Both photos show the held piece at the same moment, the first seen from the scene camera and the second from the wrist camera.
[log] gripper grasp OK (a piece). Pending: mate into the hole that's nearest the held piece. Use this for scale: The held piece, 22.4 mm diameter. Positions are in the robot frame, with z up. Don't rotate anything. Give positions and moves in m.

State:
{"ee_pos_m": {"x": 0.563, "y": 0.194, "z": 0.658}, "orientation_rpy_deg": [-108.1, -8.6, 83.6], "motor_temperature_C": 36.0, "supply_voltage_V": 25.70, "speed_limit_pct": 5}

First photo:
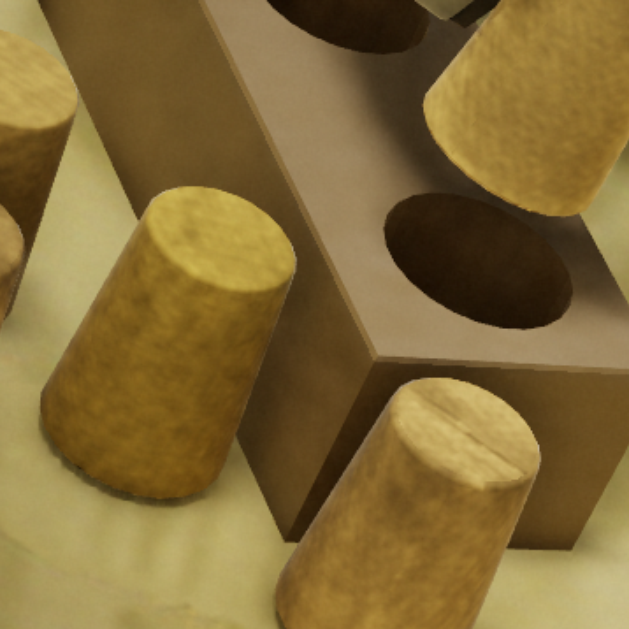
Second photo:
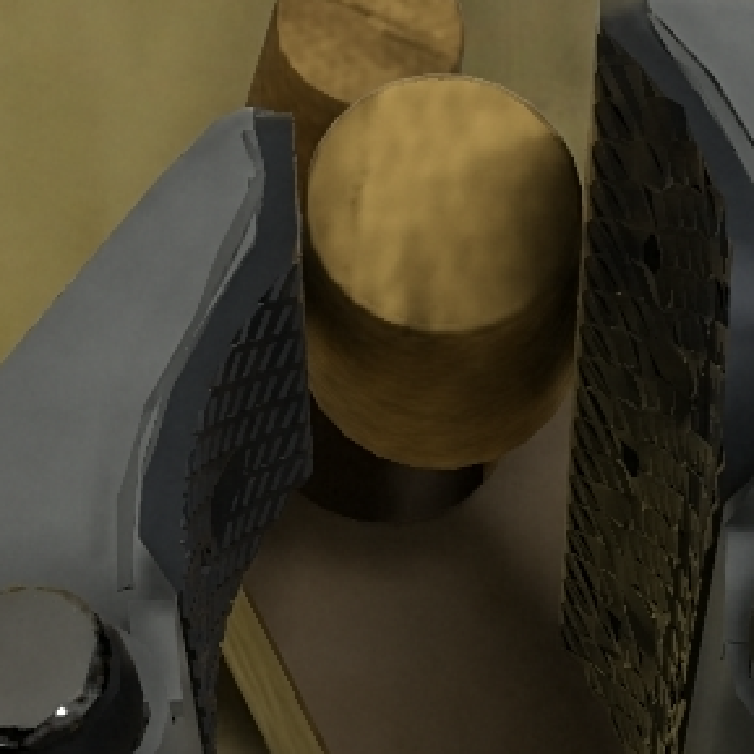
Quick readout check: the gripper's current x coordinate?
0.563

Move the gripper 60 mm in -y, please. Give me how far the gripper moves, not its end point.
{"x": 0.000, "y": -0.060, "z": 0.000}

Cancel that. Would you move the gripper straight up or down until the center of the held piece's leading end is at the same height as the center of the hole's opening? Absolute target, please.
{"x": 0.563, "y": 0.194, "z": 0.643}
